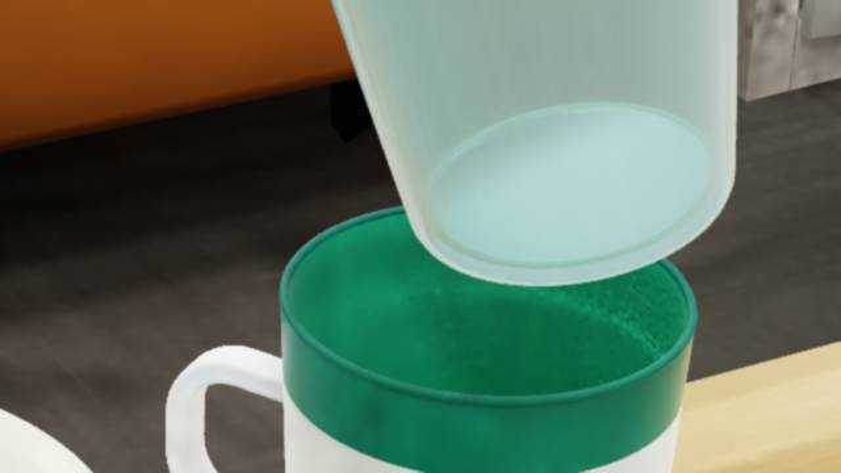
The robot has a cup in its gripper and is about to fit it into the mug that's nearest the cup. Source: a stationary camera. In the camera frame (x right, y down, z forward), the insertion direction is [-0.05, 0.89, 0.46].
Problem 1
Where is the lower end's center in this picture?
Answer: [571, 196]
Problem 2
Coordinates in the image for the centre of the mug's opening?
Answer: [488, 294]
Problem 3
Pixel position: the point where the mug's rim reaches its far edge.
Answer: [497, 204]
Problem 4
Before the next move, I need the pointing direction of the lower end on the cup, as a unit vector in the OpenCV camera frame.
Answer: [0.16, 0.83, 0.54]
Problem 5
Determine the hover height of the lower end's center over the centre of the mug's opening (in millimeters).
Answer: 29 mm
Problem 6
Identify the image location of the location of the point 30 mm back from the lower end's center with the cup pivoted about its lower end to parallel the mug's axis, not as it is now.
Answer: [584, 34]
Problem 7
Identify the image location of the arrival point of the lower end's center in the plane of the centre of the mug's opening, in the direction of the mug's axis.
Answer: [560, 345]
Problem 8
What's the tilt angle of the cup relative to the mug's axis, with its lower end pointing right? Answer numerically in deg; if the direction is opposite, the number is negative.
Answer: 11.7
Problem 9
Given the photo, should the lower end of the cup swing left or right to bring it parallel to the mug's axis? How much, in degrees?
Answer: Left, 11.7°
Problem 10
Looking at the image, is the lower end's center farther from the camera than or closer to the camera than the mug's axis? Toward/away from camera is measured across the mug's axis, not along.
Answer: Closer
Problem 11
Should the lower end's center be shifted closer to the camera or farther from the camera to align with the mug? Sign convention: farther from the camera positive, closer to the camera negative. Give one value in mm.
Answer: 17
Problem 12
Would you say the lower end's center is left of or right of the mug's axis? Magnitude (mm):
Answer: Right, 13 mm
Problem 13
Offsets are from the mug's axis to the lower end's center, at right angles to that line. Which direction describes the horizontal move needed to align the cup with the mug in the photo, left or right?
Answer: Left
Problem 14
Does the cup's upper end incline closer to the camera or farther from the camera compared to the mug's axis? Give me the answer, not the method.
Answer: Closer
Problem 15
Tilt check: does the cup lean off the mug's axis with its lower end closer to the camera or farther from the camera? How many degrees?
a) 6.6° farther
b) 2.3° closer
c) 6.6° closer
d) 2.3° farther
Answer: a
